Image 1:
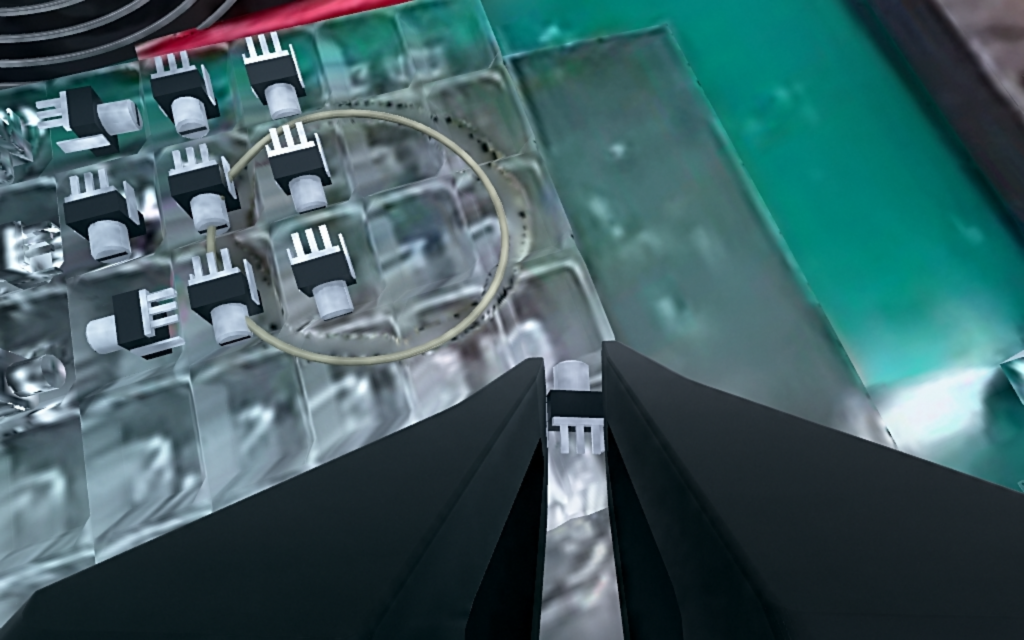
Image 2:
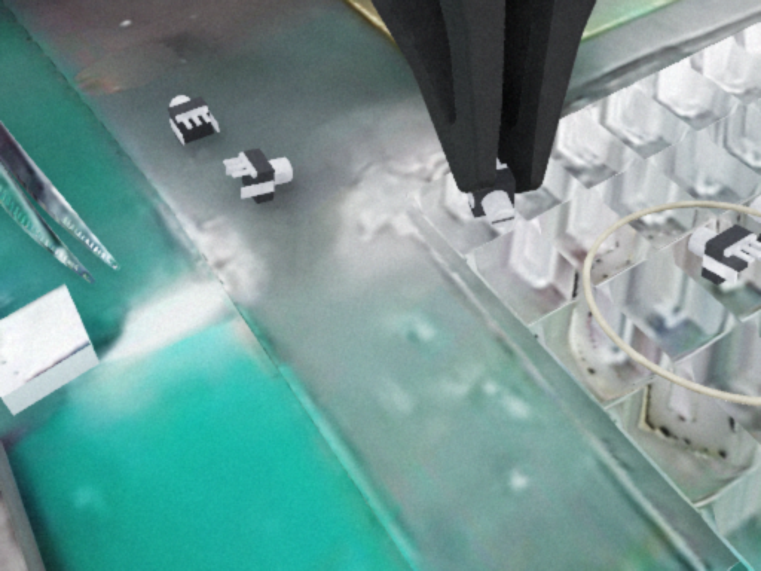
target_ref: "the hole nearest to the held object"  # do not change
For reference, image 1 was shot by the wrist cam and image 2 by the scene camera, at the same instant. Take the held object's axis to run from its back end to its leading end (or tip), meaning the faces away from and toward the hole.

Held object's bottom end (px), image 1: (567, 419)
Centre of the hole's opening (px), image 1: (595, 432)
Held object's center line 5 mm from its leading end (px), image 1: (573, 411)
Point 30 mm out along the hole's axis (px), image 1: (636, 397)
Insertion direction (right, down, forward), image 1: [-0.05, 0.34, 0.94]
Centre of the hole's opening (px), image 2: (465, 209)
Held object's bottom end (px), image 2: (491, 206)
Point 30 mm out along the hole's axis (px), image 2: (473, 106)
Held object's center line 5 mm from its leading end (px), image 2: (491, 192)
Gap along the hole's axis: 1.6 mm
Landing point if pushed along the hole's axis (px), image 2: (490, 211)
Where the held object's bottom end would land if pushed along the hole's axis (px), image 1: (565, 420)
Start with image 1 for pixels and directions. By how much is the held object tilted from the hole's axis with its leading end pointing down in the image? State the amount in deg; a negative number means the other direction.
5
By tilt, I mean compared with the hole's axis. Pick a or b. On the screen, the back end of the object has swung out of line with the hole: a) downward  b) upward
b
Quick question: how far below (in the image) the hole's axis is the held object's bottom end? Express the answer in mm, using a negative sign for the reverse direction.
-2.2
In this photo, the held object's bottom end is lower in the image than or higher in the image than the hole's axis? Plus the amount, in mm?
2.2 mm higher
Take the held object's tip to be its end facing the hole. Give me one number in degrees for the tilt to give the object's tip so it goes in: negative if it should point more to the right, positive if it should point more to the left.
-5°
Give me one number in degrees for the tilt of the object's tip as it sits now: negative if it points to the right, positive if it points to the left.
+5°
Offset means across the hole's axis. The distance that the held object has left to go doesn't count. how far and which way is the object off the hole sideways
5.4 mm left
